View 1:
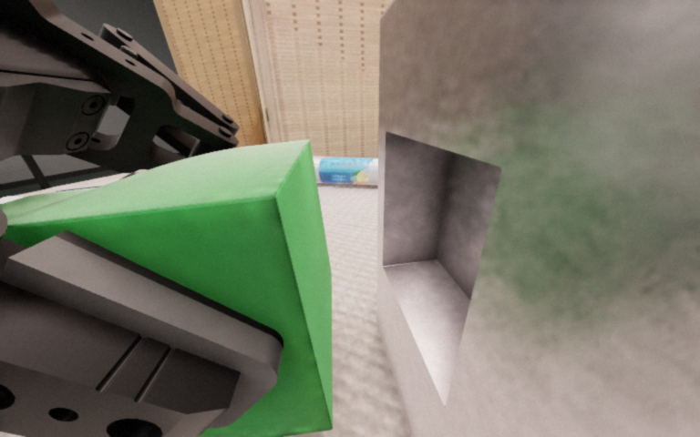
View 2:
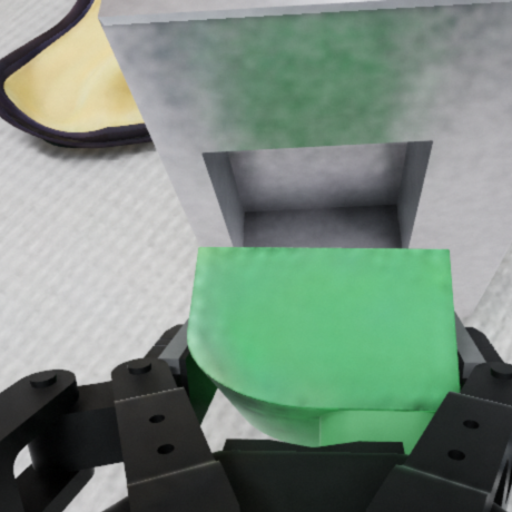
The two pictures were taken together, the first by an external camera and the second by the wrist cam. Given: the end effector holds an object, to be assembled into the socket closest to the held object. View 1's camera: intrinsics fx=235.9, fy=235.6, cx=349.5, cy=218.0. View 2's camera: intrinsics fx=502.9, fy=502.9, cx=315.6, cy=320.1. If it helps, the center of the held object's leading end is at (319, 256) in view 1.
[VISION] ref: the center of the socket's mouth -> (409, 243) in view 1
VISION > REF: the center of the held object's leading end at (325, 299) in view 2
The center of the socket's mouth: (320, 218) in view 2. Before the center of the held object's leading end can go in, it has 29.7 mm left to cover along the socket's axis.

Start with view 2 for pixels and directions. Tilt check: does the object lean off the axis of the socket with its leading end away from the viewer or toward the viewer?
Toward
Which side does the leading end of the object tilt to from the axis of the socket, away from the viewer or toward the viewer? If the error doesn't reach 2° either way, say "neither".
Toward
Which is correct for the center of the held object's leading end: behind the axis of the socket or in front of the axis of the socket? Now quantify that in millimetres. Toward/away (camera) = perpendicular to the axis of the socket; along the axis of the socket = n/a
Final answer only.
Behind, 1 mm
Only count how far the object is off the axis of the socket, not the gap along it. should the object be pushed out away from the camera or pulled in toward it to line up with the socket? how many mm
pulled in toward the camera, 1 mm
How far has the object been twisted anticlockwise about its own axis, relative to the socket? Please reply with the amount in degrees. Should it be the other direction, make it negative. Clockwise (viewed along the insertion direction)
0
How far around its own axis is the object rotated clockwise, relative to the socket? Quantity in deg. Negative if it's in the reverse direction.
0
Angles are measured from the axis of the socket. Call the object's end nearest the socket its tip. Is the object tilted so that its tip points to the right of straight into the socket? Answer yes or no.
yes
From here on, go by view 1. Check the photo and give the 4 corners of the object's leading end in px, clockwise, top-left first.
(310, 139), (331, 273), (332, 430), (274, 195)
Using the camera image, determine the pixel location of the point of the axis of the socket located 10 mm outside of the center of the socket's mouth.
(380, 246)
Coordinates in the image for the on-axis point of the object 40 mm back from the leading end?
(191, 272)
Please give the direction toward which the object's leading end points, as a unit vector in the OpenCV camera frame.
[0.99, -0.12, 0.03]
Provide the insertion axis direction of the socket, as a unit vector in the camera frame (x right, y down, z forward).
[0.99, -0.10, 0.11]
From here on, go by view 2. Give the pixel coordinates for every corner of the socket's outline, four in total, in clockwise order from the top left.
(201, 152), (433, 140), (404, 264), (241, 272)
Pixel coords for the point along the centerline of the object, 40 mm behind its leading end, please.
(321, 431)
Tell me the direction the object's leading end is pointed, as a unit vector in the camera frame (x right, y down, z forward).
[0.03, -0.93, 0.37]
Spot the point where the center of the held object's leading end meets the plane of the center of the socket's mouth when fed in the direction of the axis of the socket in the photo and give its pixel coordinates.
(321, 220)
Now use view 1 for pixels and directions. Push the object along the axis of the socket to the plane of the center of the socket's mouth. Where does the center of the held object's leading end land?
(409, 246)
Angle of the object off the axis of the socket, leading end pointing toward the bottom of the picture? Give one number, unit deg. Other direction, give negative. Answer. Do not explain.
-1
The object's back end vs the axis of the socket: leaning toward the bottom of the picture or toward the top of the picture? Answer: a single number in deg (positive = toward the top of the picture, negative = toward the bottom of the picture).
-1
